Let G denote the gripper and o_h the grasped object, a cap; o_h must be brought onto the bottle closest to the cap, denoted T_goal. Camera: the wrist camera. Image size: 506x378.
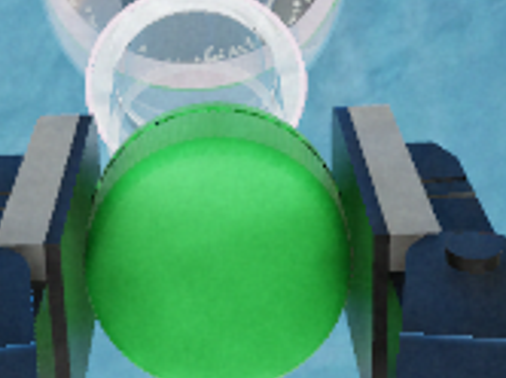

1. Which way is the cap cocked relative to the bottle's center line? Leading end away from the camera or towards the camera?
away

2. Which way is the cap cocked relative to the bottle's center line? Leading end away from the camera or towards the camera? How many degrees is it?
13° away
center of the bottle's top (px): (197, 141)
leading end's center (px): (216, 223)
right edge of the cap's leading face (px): (341, 218)
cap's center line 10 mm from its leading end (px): (217, 251)
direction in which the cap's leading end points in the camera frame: [0.00, -0.19, 0.98]
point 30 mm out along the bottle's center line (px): (200, 264)
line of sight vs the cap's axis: 19°
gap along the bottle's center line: 0.0214 m
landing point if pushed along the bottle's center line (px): (212, 140)
